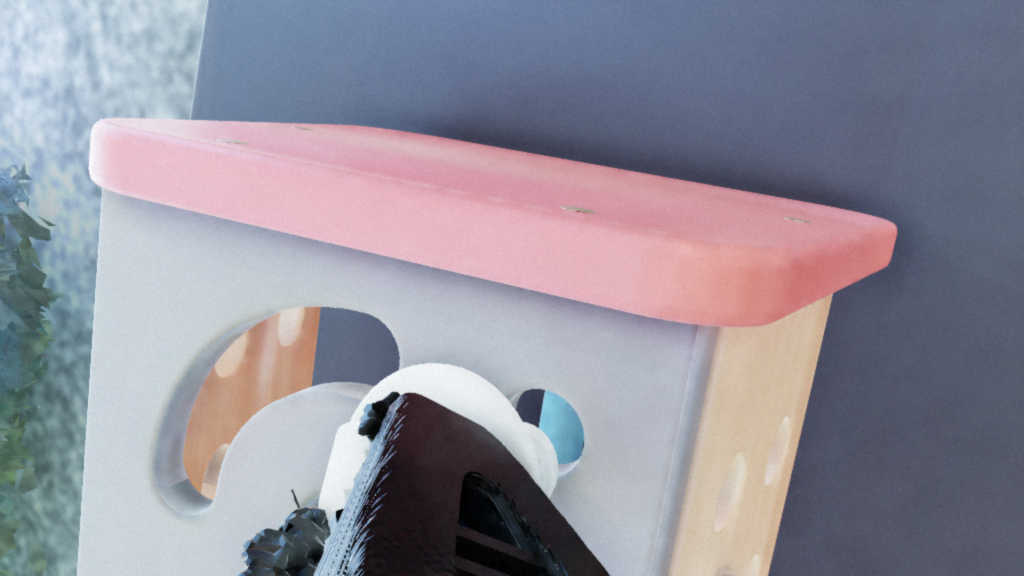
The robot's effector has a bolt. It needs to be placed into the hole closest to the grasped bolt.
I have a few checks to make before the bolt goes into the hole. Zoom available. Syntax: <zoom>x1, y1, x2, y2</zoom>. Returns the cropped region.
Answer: <zoom>450, 326, 700, 576</zoom>
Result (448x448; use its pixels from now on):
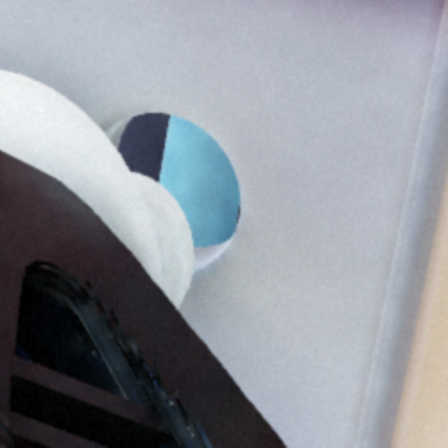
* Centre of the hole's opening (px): (159, 195)
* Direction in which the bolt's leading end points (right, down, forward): [0.54, 0.06, 0.84]
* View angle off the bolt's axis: 32 deg
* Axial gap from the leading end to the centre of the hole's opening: 0.006 m
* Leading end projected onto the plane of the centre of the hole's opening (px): (158, 230)

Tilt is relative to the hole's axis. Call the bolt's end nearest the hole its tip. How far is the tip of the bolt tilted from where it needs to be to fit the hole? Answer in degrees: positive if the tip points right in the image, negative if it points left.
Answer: +11°

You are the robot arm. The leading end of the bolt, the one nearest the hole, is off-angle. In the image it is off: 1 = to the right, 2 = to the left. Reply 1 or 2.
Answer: 1

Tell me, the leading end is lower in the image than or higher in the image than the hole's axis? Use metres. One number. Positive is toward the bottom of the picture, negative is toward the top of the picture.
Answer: 0.003

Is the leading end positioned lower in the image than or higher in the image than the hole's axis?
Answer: Lower

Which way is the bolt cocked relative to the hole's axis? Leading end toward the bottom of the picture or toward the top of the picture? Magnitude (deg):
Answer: 10 deg down

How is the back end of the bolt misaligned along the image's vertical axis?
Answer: Tilted up
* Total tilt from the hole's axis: 15 deg
